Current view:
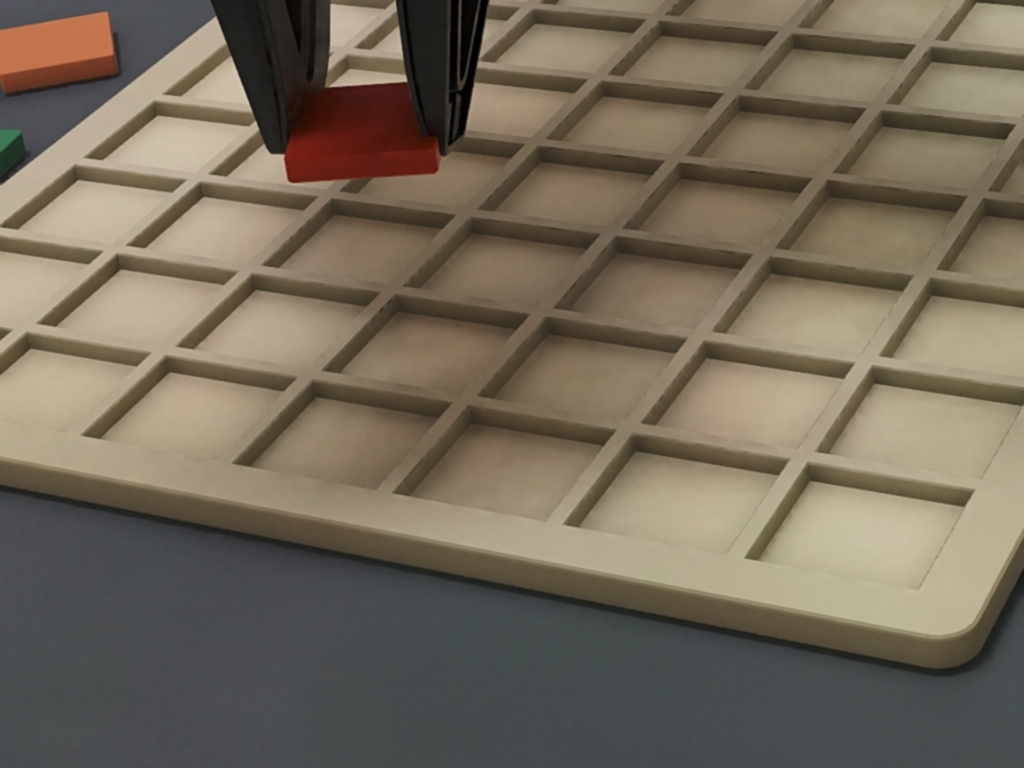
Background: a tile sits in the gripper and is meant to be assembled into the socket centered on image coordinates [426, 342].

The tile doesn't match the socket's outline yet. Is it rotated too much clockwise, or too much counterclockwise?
It's rotated too much counterclockwise.
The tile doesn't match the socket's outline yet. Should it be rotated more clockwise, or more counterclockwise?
It should be rotated more clockwise.
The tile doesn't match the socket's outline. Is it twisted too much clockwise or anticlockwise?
anticlockwise
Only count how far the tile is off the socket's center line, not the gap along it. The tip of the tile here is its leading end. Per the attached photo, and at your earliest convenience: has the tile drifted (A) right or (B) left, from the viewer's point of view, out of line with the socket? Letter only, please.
B
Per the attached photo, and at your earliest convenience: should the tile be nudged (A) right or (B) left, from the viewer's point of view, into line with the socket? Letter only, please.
A
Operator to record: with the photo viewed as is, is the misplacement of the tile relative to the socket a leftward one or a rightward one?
Leftward
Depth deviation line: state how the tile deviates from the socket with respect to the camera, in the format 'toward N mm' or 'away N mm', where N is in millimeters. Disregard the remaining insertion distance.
away 11 mm
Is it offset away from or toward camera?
Away
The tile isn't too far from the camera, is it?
Yes, it is.
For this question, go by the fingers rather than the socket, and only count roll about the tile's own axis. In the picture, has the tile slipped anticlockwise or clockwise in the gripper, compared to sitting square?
anticlockwise
